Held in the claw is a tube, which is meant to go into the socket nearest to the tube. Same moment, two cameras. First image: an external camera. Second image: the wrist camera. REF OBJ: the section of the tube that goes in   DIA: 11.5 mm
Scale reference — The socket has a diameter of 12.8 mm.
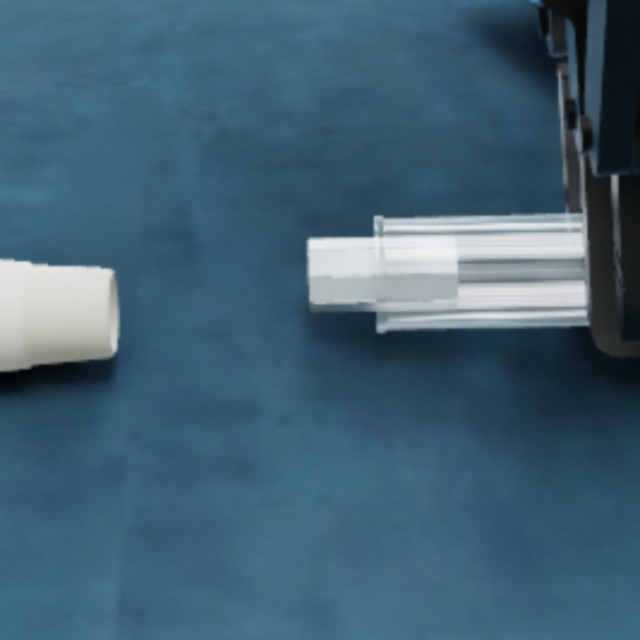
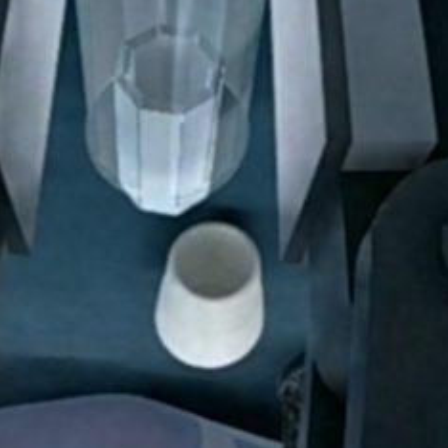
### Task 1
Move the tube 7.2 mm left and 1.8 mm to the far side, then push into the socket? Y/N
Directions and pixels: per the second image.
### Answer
No. That move goes the wrong way. Shift the tube 7.2 mm right and 1.8 mm to the far side. Then slide it straight in.

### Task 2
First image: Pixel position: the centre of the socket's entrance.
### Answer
(113, 312)

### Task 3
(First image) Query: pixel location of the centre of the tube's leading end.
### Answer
(309, 275)

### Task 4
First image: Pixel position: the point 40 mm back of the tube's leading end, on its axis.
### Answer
(550, 270)

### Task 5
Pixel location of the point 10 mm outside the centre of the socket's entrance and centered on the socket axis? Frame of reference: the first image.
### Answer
(173, 311)

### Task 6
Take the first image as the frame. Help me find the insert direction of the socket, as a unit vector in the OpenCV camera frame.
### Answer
[-1.00, 0.03, 0.05]

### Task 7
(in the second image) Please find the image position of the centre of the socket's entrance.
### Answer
(214, 261)

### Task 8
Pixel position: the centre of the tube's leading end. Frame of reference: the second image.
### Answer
(166, 173)

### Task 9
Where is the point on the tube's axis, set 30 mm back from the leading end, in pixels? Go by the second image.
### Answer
(169, 38)

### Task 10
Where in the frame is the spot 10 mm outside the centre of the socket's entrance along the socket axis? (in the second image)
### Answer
(216, 235)

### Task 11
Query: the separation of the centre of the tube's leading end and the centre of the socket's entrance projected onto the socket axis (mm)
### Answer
32.6 mm

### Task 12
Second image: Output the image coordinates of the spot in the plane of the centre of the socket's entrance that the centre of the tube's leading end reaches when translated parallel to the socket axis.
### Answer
(168, 270)

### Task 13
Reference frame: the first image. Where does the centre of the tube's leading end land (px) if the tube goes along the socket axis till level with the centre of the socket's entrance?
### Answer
(116, 280)

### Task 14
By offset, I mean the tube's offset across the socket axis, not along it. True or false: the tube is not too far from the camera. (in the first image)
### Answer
False

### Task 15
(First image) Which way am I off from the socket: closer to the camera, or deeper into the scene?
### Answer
Deeper into the scene.
